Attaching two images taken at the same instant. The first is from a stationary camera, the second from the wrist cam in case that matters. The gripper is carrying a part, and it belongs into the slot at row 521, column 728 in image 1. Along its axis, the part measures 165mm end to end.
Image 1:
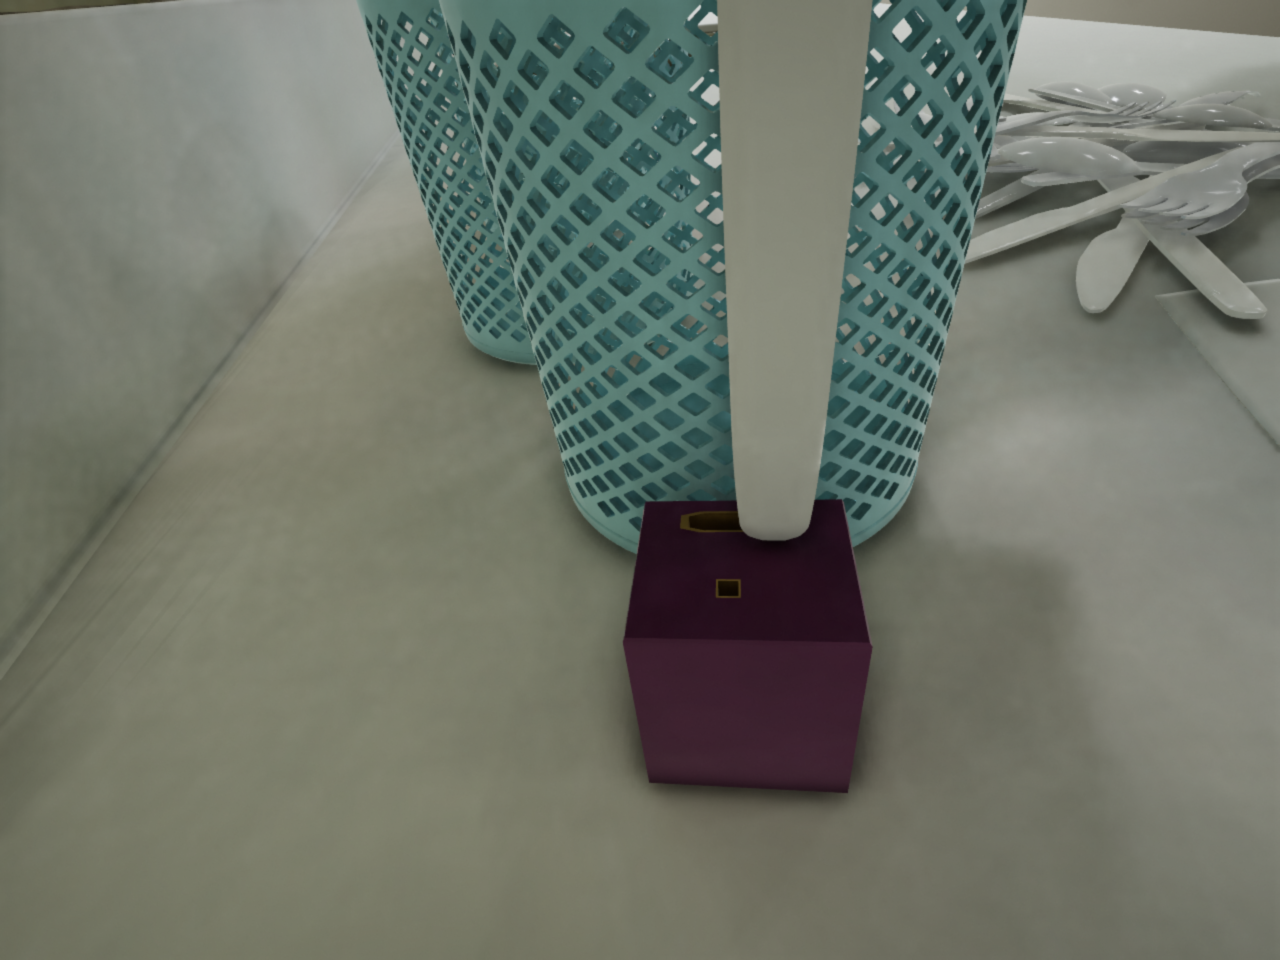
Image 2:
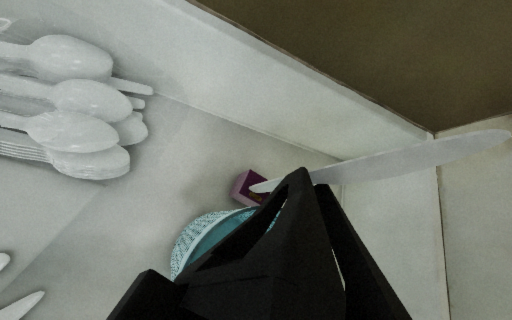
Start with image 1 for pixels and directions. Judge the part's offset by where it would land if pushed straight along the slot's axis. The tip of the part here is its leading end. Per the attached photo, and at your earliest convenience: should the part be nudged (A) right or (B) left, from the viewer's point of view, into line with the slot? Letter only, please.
B
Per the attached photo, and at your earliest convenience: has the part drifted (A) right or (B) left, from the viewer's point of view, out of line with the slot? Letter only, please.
A
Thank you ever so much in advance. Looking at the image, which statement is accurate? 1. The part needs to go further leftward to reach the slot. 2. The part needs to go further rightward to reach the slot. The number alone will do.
1
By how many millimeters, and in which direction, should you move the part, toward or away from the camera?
3.7 mm away from the camera
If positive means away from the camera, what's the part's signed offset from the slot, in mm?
-3.7 mm
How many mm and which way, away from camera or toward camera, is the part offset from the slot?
3.7 mm toward the camera.
